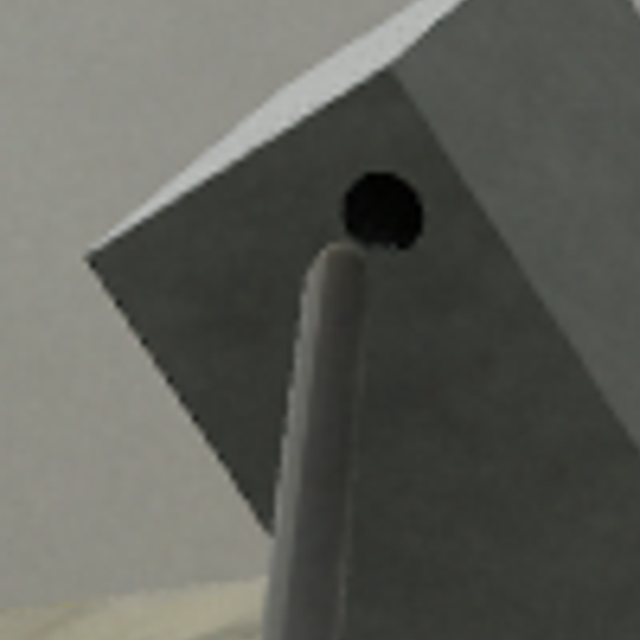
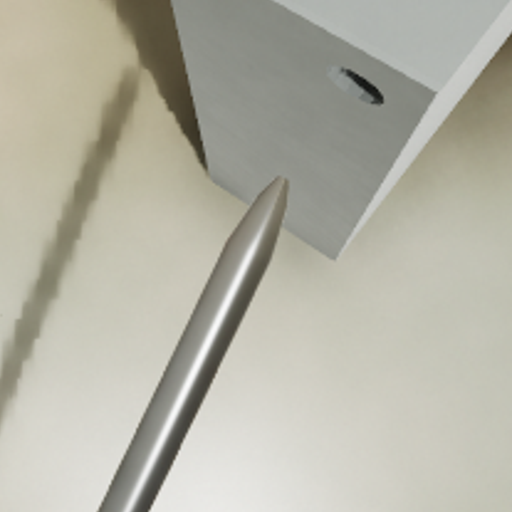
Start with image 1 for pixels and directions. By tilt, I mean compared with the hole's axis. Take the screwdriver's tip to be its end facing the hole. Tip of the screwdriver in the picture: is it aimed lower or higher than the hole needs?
higher

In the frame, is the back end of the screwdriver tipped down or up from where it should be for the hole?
down

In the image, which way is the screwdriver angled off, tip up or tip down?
Tip up

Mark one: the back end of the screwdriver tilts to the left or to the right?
right
